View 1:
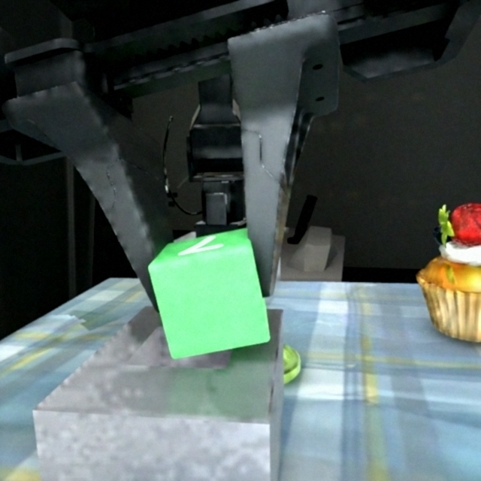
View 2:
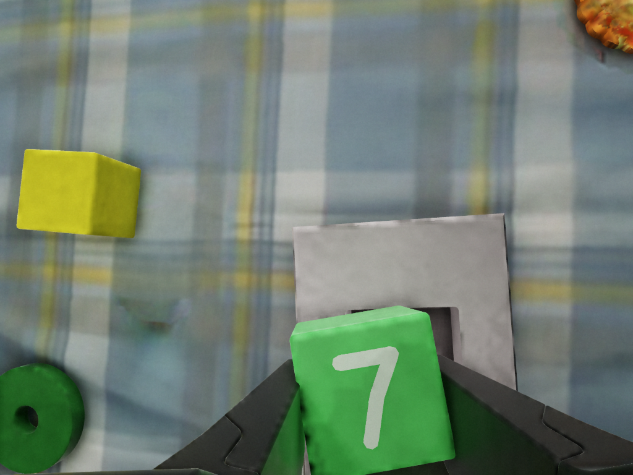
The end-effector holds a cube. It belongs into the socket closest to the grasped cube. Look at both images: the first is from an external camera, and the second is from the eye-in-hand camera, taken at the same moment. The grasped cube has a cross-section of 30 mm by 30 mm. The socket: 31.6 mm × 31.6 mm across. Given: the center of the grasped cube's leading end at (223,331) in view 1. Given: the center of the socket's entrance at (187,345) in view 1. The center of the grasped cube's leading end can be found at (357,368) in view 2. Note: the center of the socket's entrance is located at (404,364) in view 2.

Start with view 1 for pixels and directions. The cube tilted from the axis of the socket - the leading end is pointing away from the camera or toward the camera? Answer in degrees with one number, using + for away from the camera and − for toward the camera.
0
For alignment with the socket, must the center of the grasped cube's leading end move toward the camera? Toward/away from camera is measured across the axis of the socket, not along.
no
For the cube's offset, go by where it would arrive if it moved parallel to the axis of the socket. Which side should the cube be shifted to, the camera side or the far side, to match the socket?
The far side, 3 mm.
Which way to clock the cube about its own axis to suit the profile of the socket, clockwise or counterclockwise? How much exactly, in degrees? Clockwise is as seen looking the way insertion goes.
clockwise, 7 deg
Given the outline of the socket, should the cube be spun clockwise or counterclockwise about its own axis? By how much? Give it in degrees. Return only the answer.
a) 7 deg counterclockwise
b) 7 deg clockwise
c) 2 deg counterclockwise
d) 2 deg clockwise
b
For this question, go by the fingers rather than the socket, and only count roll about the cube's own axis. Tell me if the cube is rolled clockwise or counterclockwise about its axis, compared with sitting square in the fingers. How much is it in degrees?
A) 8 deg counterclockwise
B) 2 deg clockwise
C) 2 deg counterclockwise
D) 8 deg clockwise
A
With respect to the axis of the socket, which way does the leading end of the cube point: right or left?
right
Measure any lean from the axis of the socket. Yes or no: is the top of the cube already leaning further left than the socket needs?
yes
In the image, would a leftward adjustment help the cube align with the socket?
Yes
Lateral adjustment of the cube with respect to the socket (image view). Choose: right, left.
Left
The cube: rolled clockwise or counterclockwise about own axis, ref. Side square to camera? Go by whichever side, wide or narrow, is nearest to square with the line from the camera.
clockwise
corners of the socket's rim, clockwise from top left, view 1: (158,326), (240,328), (225,369), (124,364)
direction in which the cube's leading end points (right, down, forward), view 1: [0.20, 0.96, 0.19]
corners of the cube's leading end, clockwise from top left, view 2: (295,322), (401,304), (422,414), (313,434)
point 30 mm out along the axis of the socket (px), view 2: (408,398)
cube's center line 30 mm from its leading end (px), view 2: (372,397)
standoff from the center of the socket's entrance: 6 mm
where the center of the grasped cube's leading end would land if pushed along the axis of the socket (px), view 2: (359,363)
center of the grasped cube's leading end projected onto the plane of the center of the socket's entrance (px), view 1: (224,347)
